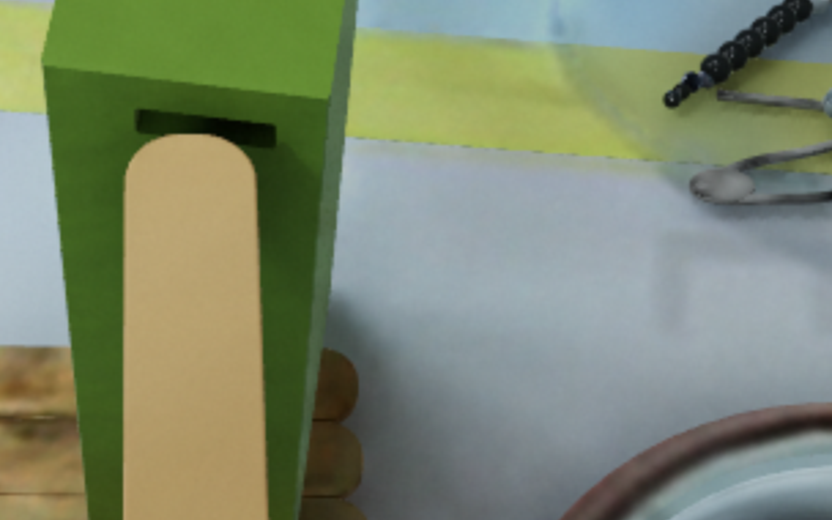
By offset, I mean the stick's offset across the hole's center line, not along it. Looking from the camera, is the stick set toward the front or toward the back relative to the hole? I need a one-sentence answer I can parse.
It is set toward the front.

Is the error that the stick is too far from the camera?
No

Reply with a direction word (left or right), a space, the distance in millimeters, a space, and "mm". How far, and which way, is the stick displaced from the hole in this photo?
left 1.0 mm

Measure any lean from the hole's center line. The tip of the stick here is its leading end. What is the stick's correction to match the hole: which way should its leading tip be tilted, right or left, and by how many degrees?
Right, 9.4 degrees

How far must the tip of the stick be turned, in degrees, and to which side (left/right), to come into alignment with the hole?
9.4 degrees, right

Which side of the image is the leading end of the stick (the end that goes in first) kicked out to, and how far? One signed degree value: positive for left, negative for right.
9.4°
